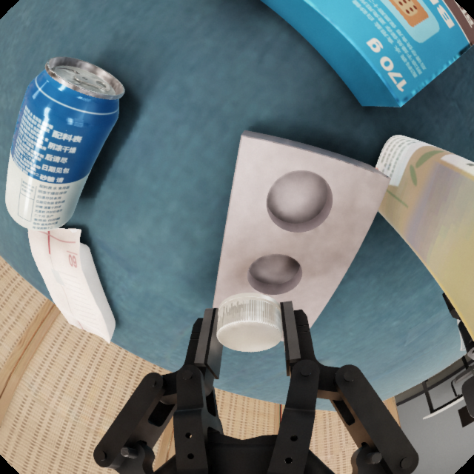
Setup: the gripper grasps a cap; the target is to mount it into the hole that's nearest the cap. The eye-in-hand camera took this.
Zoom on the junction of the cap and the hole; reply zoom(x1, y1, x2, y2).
zoom(180, 190, 350, 360)
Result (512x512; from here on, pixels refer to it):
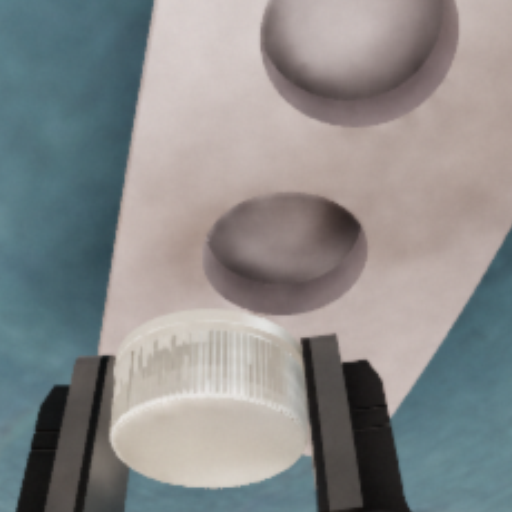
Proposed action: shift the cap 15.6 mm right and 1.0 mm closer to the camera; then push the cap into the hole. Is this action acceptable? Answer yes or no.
No. Swing the cap's tail end 3° closer to the camera, pivoting on its leading end. Then make that move, and push it straight in.
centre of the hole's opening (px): [285, 258]
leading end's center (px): [210, 368]
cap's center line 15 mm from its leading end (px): [208, 435]
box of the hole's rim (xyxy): [202, 192, 367, 315]
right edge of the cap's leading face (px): [305, 365]
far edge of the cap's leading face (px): [213, 417]
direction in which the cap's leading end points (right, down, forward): [0.06, -0.58, 0.81]
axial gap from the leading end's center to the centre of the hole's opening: 30.4 mm
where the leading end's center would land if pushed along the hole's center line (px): [216, 262]
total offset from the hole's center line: 15.6 mm
